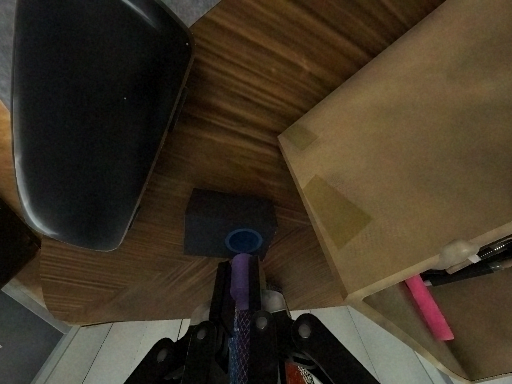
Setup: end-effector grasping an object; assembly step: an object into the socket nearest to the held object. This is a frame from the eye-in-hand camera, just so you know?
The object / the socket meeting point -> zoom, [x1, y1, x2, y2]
[180, 200, 300, 320]
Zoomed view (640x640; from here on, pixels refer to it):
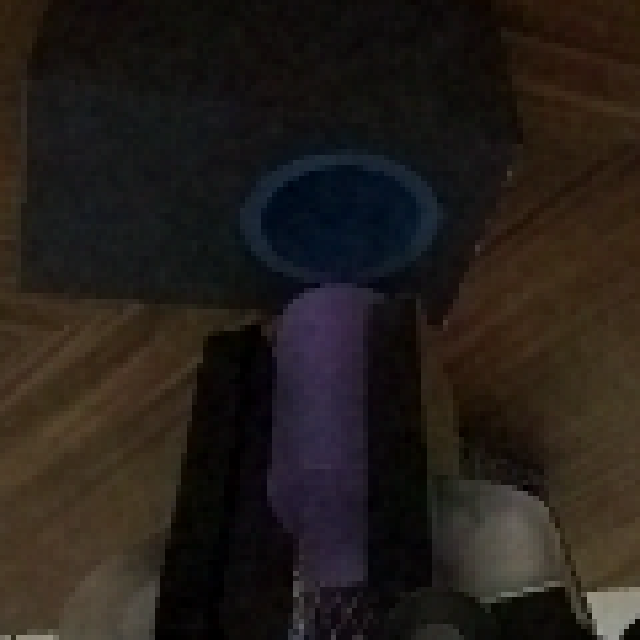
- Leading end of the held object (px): x=341, y=321
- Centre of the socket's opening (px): x=341, y=221
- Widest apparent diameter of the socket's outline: 159 px
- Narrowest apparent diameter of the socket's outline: 105 px
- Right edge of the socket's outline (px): x=420, y=218
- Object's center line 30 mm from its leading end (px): x=338, y=542
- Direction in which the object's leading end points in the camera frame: [-0.04, -0.54, 0.84]
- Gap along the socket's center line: 9 mm
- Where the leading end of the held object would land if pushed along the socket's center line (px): x=340, y=270
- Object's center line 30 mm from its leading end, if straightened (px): x=345, y=547

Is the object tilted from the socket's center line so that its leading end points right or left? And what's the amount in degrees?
Right, 1°

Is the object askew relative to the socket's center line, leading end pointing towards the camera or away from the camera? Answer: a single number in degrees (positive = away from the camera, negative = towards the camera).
+3

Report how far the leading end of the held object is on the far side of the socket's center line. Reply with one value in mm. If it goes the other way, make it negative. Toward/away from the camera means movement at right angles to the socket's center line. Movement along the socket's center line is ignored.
+11
